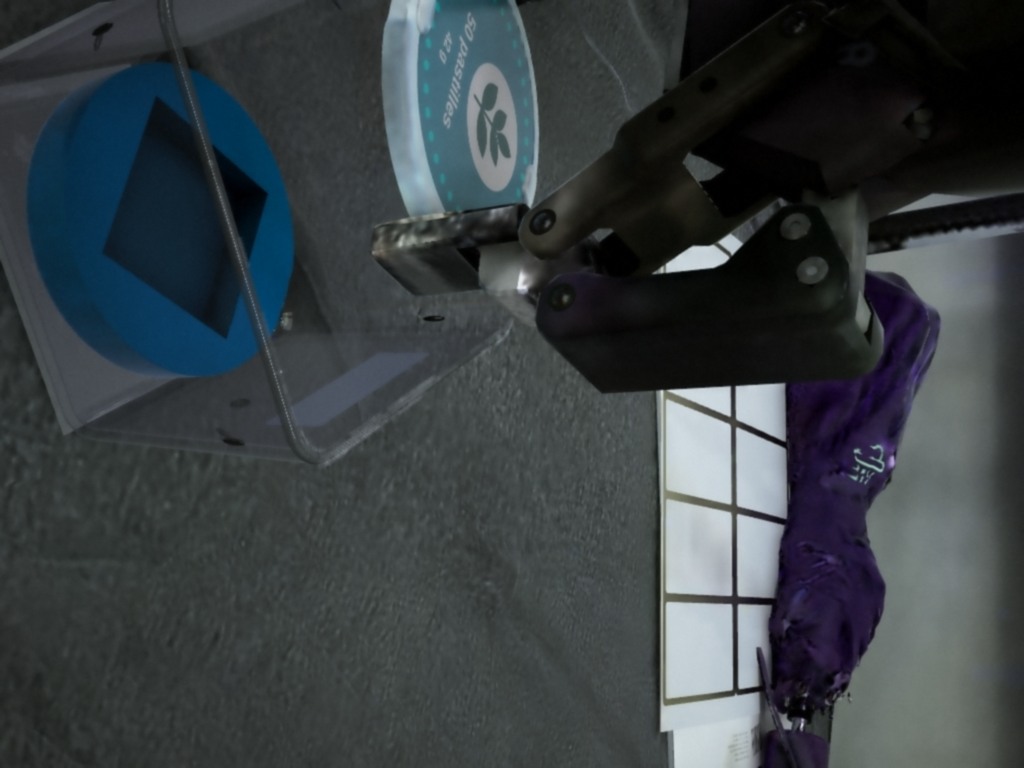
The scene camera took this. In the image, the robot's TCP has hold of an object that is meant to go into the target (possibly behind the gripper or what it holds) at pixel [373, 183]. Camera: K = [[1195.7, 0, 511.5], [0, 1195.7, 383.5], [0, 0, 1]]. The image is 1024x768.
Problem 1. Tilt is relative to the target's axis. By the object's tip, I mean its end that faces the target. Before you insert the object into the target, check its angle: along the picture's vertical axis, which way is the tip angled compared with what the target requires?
Up

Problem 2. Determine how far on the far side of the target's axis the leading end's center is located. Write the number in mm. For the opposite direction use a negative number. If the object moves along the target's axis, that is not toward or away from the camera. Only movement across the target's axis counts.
24.2

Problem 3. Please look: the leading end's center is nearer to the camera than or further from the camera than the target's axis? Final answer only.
Further

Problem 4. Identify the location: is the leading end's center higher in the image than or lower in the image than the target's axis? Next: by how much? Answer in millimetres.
12.4 mm higher

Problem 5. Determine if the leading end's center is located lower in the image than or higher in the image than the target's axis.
Higher

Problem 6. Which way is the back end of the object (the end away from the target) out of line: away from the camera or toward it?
Away from the camera
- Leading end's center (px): (460, 108)
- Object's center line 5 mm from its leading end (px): (480, 106)
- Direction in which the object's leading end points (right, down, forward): [-0.92, 0.00, 0.38]
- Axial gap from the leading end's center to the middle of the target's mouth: 12.1 mm
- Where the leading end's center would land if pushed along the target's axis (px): (417, 118)
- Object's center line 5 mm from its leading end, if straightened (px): (479, 104)
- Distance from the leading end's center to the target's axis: 27.3 mm
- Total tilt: 8.1 degrees
